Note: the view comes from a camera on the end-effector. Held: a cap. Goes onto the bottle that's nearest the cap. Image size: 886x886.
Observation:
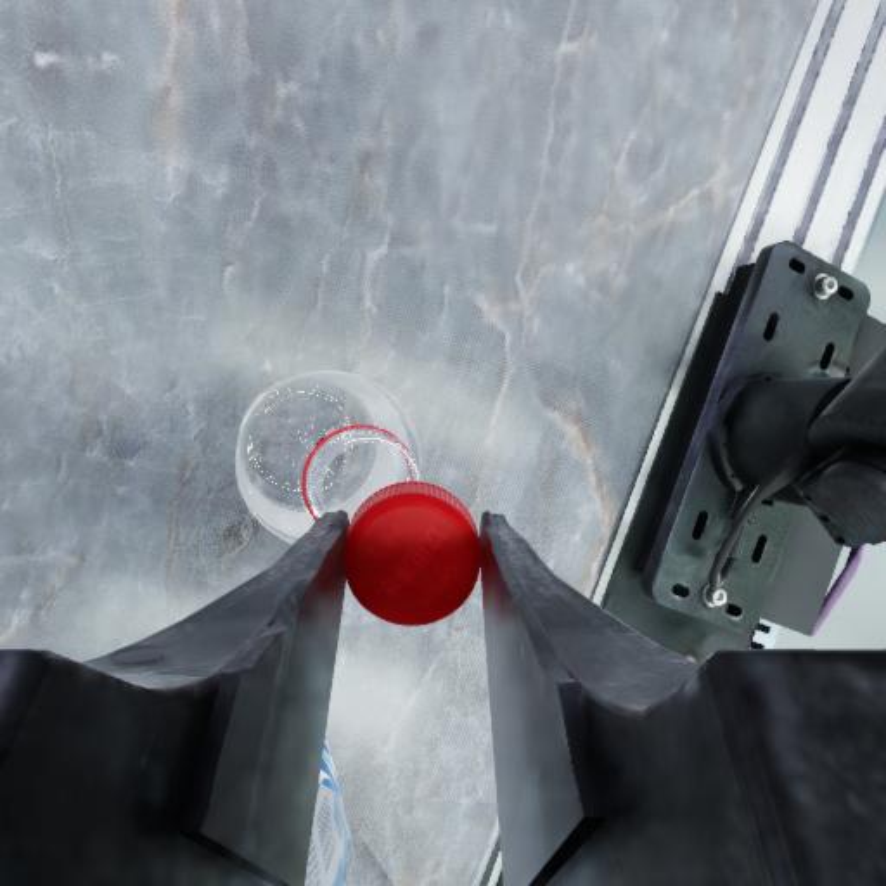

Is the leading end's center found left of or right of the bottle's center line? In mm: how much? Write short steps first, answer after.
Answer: Leading end at [412, 546], bottle at [369, 489]
Gap along the axis ≈ 11.2 mm
Pushed straight on, it lands at [401, 536]
Its miss has a component of 31.6 px right
Scale that way ≈ 4.32 px/mm
Offset = 31.6 / 4.32 = 7.3 mm
=> right, 7.3 mm

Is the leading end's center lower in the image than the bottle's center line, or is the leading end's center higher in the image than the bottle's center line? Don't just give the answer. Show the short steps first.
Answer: Leading end at [412, 546], bottle at [369, 489]
Gap along the axis ≈ 11.2 mm
Pushed straight on, it lands at [401, 536]
Its miss has a component of 48.5 px down in the image
Scale that way ≈ 4.34 px/mm
Offset = 48.5 / 4.34 = 11.2 mm
=> lower

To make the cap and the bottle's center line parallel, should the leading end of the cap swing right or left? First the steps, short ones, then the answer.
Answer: Leading end at [412, 546]
10 mm back along its center line: [412, 561]
If it were straight, that would be at [424, 556]
The difference has a component of 11.7 px left
At about 4.85 px/mm, that's 11.7 / 4.85 = 2.4 mm
Its back end leans asin(2.4 / 10) = 14° that way, so its leading end points right
=> left

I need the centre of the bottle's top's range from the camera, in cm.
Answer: 15.6 cm

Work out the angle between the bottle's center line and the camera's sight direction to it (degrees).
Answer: 13 degrees
